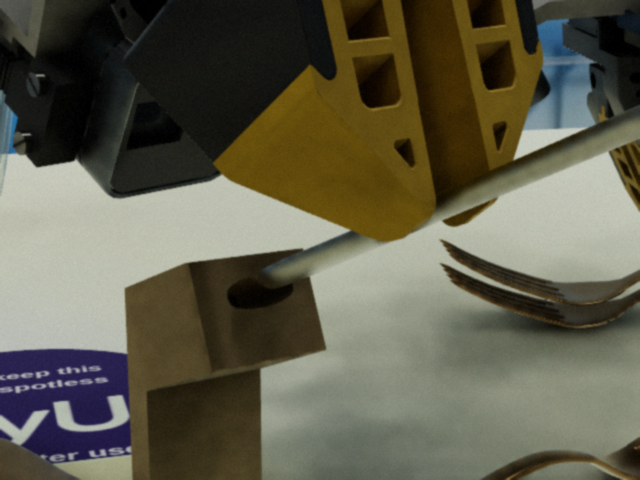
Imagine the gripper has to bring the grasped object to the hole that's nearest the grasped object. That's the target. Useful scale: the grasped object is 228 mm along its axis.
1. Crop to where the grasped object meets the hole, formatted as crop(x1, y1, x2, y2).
crop(160, 180, 390, 410)
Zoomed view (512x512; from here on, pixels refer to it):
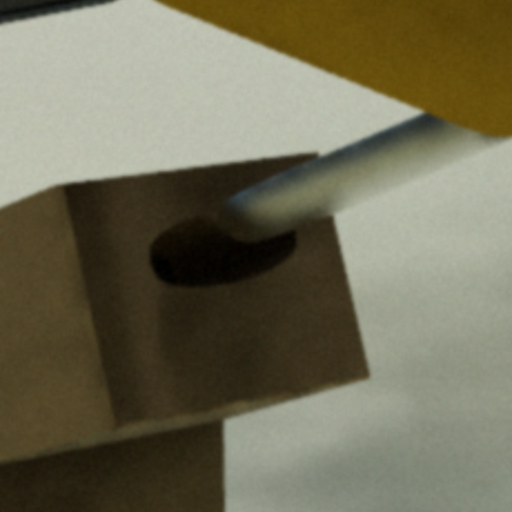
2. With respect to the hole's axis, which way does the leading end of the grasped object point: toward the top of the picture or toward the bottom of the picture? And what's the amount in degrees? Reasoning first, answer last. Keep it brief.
Leading end at [248, 219]
20 mm back along its center line: [366, 168]
If it were straight, that would be at [369, 175]
The difference has a component of 7.6 px toward the top of the picture
At about 10.16 px/mm, that's 7.6 / 10.16 = 0.7 mm
Its tail end leans asin(0.7 / 20) = 2° that way, so its leading end points toward the bottom of the picture
Answer: Down, 2°
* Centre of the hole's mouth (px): [224, 247]
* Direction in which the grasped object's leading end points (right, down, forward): [-0.61, 0.27, 0.74]
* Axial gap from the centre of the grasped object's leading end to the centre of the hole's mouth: 5.1 mm
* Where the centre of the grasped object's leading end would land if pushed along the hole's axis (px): [219, 230]
